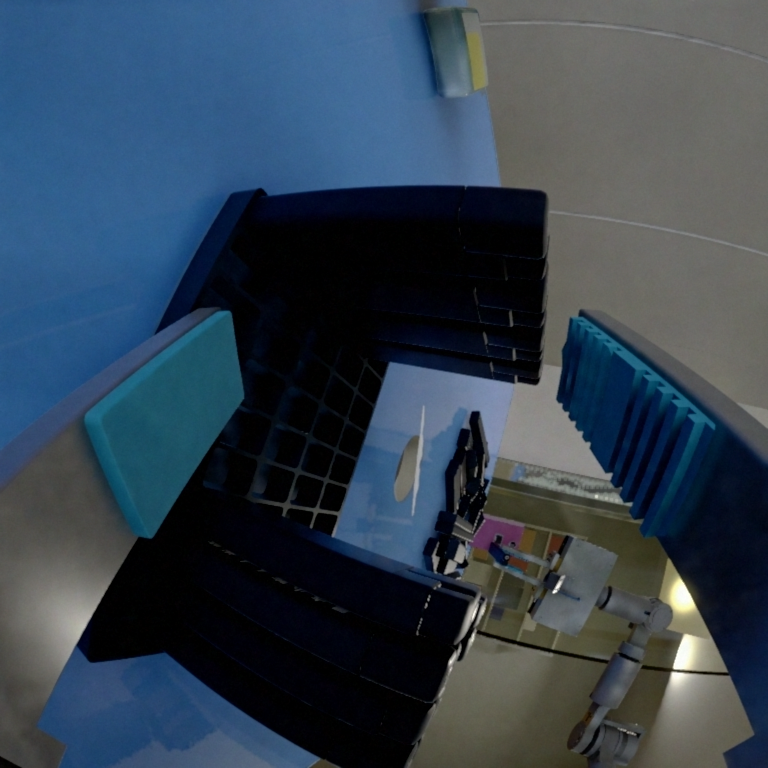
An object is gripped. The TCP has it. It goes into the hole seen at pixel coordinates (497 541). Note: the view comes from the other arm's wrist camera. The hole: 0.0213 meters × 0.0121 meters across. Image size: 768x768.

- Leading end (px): (492, 547)
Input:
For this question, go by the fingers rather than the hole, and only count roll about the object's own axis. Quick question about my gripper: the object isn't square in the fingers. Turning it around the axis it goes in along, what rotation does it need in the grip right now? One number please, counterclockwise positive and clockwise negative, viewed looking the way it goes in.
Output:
-10°
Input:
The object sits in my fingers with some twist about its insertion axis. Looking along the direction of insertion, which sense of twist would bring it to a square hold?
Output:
Clockwise
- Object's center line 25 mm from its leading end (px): (496, 551)
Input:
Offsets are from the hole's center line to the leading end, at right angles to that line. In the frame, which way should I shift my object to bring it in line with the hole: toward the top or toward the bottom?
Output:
top
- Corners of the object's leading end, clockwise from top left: (490, 541), (496, 542), (493, 553), (487, 552)
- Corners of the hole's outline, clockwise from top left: (496, 534), (502, 536), (499, 547), (492, 546)
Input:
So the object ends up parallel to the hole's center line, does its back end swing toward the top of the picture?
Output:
Yes
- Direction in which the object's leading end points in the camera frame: [-0.01, 0.14, 0.99]
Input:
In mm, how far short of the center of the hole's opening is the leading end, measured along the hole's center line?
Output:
Can't tell exactly when looking along the axis: about 0 to 67 mm. A side view would settle it.
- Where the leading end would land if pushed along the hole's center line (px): (492, 546)
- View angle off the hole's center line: 13 degrees
